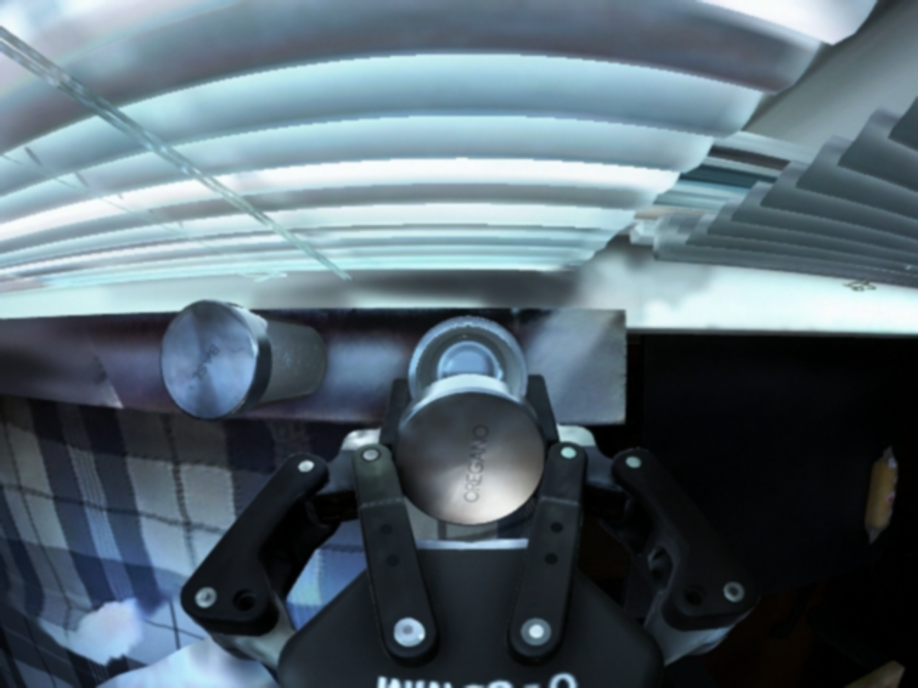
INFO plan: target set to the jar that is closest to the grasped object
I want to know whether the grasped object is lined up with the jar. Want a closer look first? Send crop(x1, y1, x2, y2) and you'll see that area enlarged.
crop(280, 260, 670, 650)
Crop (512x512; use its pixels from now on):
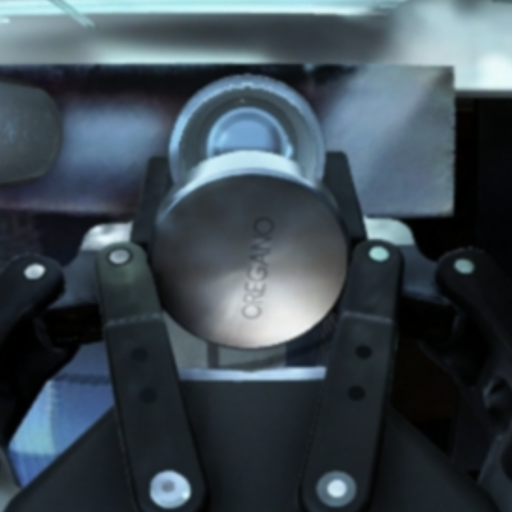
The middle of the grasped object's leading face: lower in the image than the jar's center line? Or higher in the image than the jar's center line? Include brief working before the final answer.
Leading end at (248, 241), jar at (247, 156)
Gap along the axis ≈ 8.0 mm
Pushed straight on, it lands at (248, 235)
Its miss has a component of 78.6 px down in the image
Scale that way ≈ 4.04 px/mm
Offset = 78.6 / 4.04 = 19.5 mm
Final answer: lower
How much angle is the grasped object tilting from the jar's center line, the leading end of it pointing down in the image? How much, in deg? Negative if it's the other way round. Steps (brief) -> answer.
Leading end at (248, 241)
10 mm back along its center line: (249, 259)
If it were straight, that would be at (249, 249)
The difference has a component of 10.5 px down in the image
At about 4.45 px/mm, that's 10.5 / 4.45 = 2.4 mm
Its tail end leans asin(2.4 / 10) = 14° that way, so its leading end points up in the image
Final answer: -14
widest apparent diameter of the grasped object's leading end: 189 px
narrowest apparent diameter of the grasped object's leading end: 171 px
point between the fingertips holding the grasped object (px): (246, 175)
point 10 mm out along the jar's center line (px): (247, 158)
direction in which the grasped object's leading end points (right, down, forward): [0.00, -0.21, 0.98]
